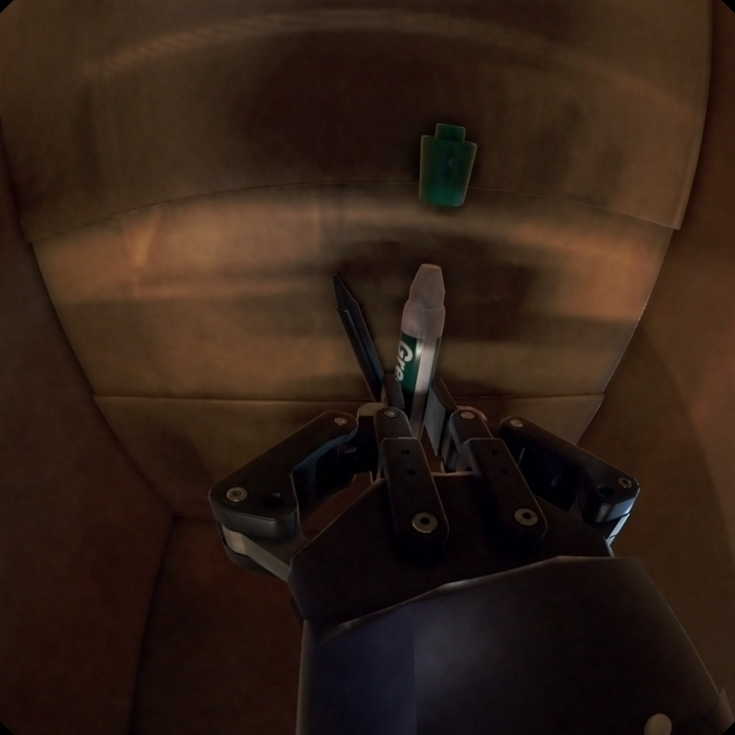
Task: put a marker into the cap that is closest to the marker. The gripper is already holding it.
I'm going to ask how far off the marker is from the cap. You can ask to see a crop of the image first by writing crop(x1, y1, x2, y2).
crop(270, 100, 540, 370)
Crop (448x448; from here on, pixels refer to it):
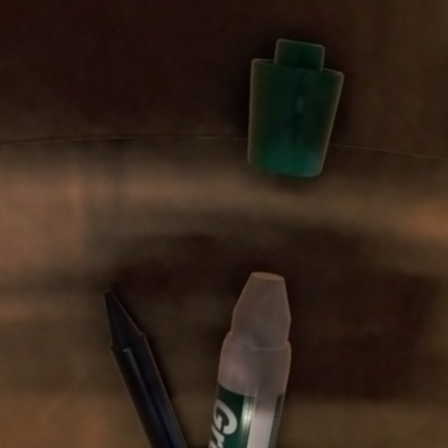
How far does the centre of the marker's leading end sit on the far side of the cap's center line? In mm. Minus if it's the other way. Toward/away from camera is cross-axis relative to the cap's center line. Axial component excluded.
3
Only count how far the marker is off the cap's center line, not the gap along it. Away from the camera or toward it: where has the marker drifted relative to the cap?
Away from it
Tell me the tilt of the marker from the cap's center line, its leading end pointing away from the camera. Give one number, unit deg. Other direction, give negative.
13
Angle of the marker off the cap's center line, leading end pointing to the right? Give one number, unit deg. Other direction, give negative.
-1
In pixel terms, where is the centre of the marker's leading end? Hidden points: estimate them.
(267,276)
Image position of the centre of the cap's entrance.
(284,166)
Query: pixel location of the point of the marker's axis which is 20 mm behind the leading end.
(256,352)
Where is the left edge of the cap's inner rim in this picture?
(251,160)
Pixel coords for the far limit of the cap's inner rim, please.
(285,159)
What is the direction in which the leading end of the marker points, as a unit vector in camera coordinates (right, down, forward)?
[0.08, -0.87, -0.48]
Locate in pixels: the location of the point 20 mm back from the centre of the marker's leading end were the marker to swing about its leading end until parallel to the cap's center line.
(255,344)
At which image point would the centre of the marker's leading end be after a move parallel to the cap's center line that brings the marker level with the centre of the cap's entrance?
(285,163)
